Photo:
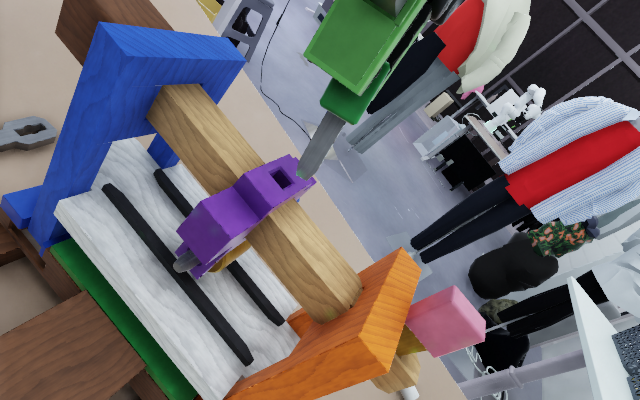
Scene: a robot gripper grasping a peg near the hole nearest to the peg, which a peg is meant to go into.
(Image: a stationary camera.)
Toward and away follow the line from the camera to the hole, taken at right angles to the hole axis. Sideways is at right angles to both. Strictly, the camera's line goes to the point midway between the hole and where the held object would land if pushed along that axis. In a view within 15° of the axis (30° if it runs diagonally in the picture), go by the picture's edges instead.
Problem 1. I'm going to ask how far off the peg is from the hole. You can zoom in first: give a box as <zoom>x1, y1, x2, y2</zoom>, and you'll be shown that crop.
<zoom>210, 80, 380, 250</zoom>
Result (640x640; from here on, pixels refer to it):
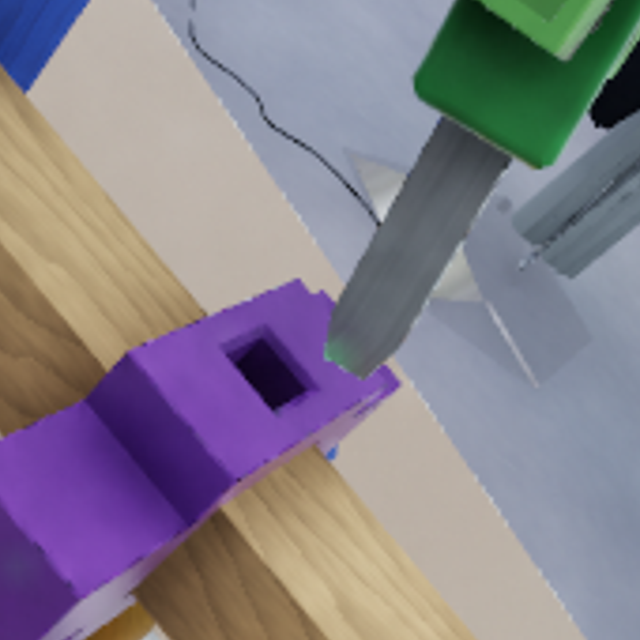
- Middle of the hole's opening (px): x=271, y=368
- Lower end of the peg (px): x=347, y=364
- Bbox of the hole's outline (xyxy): [223, 328, 316, 411]
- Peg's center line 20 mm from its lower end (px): x=441, y=202
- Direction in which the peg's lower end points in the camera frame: [-0.50, 0.81, 0.31]
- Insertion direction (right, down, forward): [-0.64, 0.55, 0.54]
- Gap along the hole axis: 11.7 mm
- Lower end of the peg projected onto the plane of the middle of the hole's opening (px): x=283, y=425
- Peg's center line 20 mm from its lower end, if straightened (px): x=471, y=245
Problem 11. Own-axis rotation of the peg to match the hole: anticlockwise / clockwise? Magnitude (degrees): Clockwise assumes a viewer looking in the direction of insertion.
10.6° clockwise
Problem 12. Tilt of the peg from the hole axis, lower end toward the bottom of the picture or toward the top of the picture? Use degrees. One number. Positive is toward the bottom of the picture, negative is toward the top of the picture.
15.0
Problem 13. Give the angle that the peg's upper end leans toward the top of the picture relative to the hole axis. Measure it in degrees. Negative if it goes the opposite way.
15.0
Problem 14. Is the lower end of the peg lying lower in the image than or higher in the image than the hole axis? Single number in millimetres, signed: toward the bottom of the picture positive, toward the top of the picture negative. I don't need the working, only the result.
5.6
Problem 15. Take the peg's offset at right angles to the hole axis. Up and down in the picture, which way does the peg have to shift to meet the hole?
Up
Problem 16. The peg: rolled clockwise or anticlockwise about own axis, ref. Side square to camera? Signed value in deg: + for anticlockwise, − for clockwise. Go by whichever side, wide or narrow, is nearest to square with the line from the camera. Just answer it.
-3.3
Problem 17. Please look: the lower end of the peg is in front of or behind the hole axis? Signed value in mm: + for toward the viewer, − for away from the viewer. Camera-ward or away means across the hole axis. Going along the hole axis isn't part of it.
6.1
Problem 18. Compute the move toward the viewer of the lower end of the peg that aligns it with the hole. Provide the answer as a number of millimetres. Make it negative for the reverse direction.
-6.1
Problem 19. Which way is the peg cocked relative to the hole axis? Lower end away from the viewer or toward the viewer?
Toward
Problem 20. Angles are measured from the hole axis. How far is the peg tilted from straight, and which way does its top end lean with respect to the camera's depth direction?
15.7 degrees, top end away from the camera
